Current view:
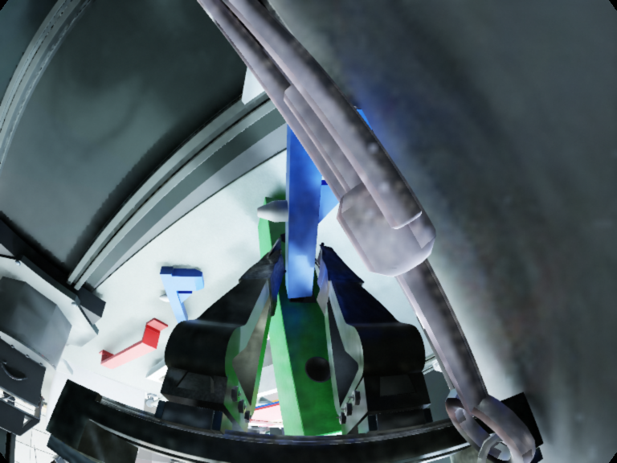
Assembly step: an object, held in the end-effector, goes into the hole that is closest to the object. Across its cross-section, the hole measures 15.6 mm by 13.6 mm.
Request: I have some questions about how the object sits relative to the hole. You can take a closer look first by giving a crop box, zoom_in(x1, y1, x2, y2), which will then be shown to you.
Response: zoom_in(240, 200, 350, 310)
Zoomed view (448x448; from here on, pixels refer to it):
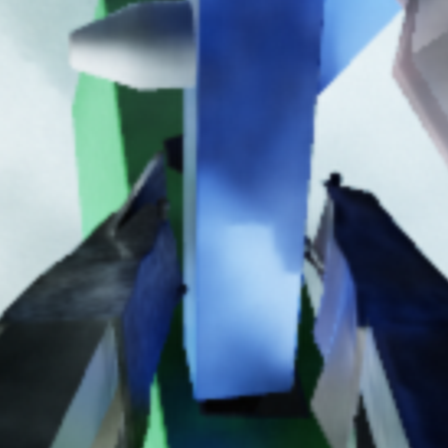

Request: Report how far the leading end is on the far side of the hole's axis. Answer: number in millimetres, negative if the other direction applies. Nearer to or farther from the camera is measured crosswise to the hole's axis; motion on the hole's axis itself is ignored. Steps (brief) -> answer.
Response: Leading end at [237, 367], hole at [247, 377]
Gap along the axis ≈ 4.8 mm
Pushed straight in, it lands at [228, 386]
Its miss has a component of 16.1 px nearer to the camera
Scale that way ≈ 4.96 px/mm
Offset = 16.1 / 4.96 = 3.2 mm
=> -3.2

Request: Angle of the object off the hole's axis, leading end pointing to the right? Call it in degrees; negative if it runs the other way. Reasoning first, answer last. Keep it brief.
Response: Leading end at [237, 367]
50 mm back along its center line: [249, 69]
If it were straight, that would be at [355, 102]
The difference has a component of 110.2 px to the left
At about 8.51 px/mm, that's 110.2 / 8.51 = 12.9 mm
Its back end leans asin(12.9 / 50) = 15° that way, so its leading end points to the right
=> 15

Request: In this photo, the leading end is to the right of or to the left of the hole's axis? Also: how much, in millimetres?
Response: 2.0 mm left
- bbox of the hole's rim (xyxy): [191, 340, 304, 414]
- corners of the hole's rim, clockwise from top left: [191, 340], [286, 344], [304, 414], [205, 412]
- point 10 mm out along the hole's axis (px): [266, 336]
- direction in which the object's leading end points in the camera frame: [-0.05, 0.84, 0.55]
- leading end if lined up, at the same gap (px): [256, 357]
